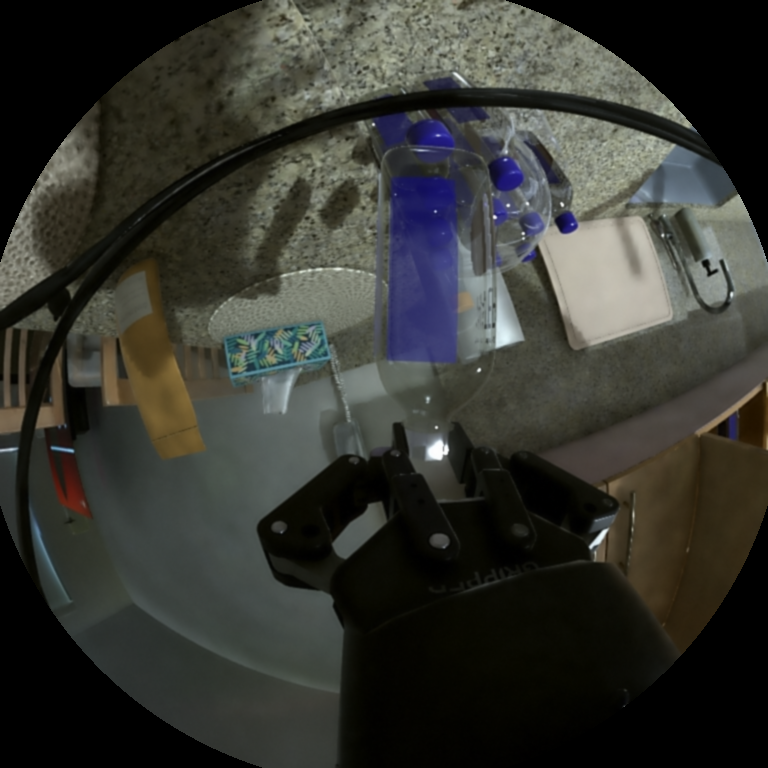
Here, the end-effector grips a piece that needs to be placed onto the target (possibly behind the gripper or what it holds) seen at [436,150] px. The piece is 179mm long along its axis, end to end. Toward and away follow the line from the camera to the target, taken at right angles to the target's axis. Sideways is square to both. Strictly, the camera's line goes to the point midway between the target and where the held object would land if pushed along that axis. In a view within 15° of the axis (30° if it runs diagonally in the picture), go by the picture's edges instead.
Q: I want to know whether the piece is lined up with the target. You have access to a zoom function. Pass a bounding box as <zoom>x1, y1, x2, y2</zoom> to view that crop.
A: <zoom>320, 100, 530, 310</zoom>
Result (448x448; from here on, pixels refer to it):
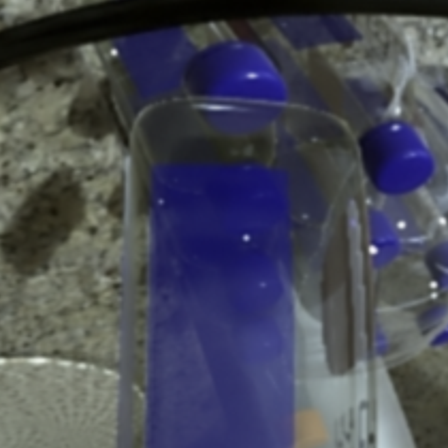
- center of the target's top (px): (247, 108)
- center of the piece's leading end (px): (237, 148)
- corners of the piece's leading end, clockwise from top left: (144, 92), (346, 108), (307, 197), (151, 188)
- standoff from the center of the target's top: 19.6 mm
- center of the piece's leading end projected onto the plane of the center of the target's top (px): (216, 110)
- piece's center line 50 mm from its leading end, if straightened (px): (301, 274)
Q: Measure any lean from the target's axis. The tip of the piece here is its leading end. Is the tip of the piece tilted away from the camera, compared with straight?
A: No
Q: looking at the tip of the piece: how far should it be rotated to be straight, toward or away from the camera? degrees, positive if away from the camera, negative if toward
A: +2.6°
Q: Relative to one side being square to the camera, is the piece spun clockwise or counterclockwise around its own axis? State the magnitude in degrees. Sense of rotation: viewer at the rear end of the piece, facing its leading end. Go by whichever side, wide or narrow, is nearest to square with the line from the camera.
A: clockwise, 6.7°
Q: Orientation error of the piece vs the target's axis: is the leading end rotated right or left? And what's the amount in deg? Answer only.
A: right, 20.2°
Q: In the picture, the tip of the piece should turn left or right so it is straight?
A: left
